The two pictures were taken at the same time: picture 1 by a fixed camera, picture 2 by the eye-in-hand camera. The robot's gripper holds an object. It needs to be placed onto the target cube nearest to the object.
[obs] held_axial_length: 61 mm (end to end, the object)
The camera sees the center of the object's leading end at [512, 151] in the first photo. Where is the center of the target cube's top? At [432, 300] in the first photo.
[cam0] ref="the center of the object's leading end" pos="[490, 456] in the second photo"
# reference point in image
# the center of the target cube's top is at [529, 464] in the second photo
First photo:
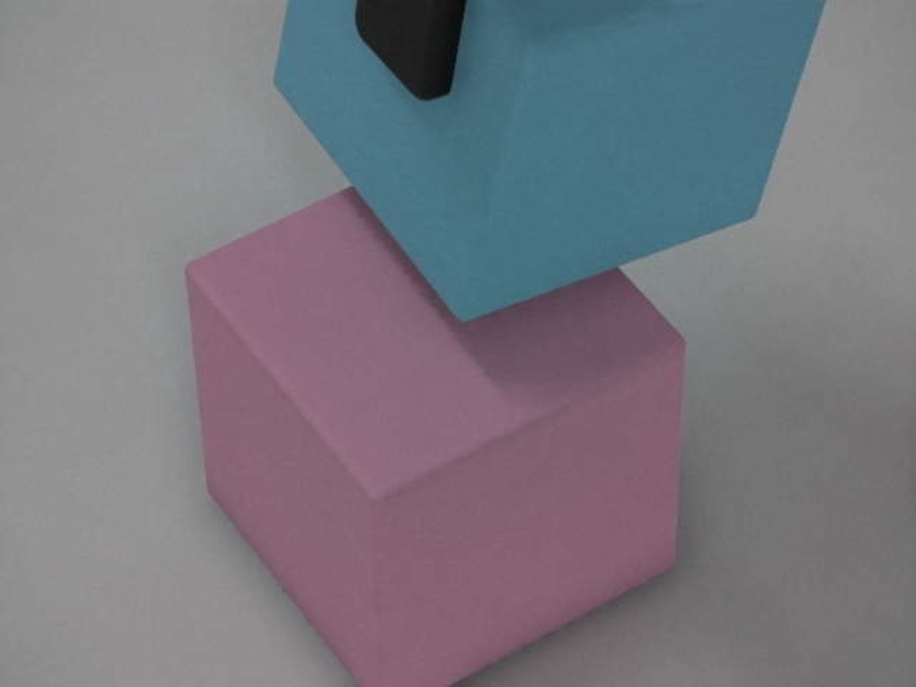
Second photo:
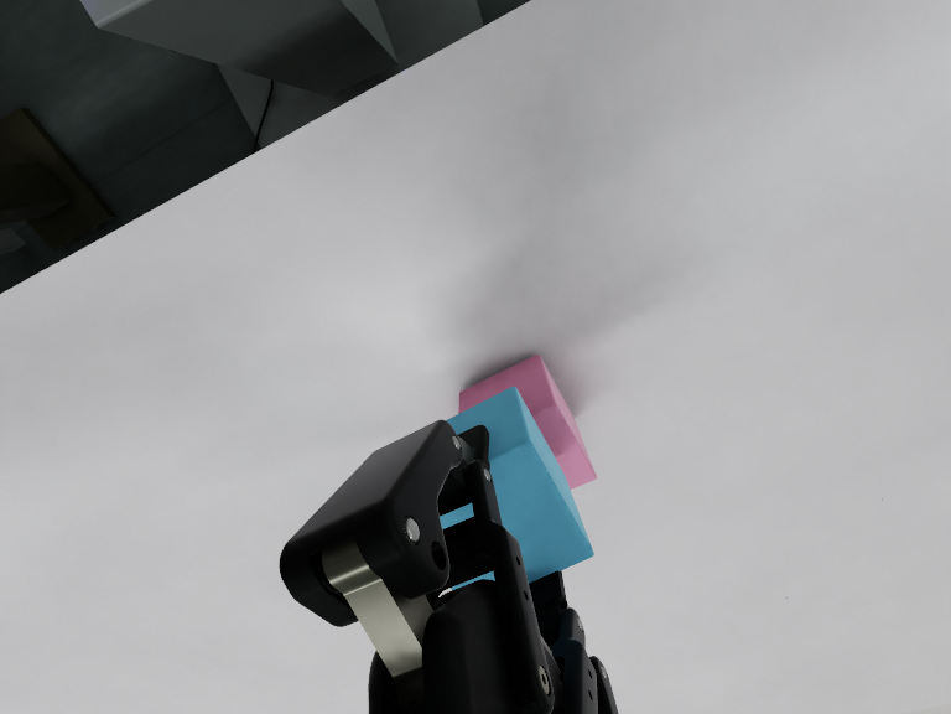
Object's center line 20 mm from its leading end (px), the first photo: [535, 65]
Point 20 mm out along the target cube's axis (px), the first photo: [430, 217]
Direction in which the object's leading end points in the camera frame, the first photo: [-0.17, 0.67, 0.72]
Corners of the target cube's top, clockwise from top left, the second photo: [456, 449], [556, 403], [598, 479], [505, 517]
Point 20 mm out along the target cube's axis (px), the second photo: [534, 490]
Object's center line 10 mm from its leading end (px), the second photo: [491, 466]
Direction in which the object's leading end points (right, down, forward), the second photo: [-0.01, -0.28, 0.96]
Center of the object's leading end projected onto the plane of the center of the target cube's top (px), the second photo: [489, 444]
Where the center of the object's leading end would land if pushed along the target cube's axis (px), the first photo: [513, 194]
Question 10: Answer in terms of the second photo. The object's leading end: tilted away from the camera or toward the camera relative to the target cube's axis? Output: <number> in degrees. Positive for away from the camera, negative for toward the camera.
11
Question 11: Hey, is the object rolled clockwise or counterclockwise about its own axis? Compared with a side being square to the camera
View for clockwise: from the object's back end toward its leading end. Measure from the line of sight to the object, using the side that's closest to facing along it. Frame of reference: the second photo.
Counterclockwise
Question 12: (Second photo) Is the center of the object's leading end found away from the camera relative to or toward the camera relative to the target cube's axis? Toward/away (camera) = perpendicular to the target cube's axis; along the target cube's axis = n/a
Toward
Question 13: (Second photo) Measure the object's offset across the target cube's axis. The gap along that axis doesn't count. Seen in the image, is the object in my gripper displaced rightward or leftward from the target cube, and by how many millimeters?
Leftward, 20 mm
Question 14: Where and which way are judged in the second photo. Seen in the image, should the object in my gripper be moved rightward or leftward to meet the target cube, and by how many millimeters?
Rightward, 20 mm
